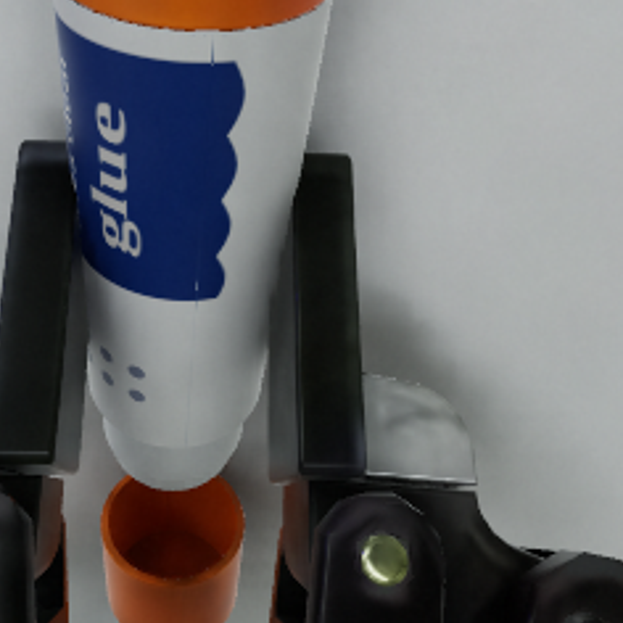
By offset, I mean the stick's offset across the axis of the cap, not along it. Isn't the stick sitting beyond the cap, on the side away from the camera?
Yes

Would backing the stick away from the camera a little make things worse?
Yes

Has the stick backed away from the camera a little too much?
Yes

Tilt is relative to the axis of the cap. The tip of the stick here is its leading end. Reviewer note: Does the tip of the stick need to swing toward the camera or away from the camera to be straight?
The tip needs to swing 7° toward the camera.

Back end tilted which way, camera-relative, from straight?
Toward the camera.

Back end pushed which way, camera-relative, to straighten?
Away from the camera.
